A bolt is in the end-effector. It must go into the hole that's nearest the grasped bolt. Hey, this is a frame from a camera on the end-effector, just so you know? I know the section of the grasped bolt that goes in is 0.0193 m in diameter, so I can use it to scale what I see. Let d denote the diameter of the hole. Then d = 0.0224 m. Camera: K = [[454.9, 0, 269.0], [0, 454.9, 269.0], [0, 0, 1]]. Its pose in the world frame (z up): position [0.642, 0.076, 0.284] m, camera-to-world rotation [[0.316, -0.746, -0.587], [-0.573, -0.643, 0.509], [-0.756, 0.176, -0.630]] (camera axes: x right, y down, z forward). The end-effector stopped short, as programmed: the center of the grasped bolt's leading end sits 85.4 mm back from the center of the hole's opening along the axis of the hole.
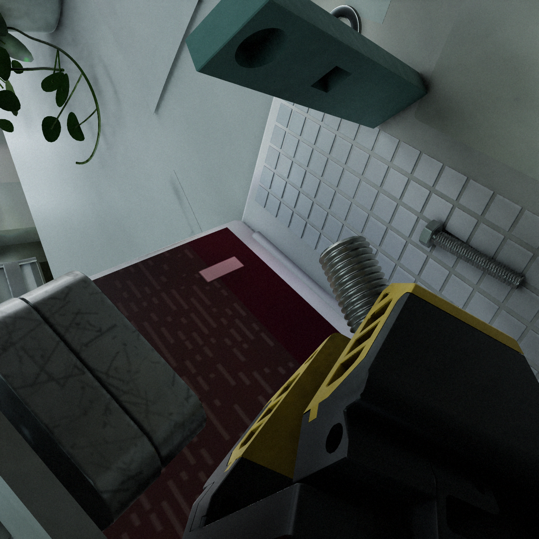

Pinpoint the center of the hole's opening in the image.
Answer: (261, 49)

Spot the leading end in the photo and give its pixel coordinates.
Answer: (341, 247)

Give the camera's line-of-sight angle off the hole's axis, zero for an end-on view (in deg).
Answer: 57°

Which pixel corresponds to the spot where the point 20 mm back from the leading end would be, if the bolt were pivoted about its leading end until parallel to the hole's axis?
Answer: (361, 298)

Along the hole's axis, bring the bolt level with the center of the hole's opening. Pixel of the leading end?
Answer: (262, 48)

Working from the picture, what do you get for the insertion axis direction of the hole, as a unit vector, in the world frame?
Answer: [0.50, 0.87, 0.00]

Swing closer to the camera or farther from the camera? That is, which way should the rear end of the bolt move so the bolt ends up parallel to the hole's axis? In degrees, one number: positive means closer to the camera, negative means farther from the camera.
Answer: -10

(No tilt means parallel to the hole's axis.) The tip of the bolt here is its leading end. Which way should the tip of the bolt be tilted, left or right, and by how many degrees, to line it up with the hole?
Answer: Right, 3 degrees

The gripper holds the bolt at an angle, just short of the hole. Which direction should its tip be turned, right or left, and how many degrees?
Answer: Right, 3 degrees

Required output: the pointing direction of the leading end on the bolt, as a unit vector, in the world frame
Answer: [0.35, 0.93, -0.09]

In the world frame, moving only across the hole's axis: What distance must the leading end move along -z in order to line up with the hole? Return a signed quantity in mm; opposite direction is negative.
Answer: -0.1
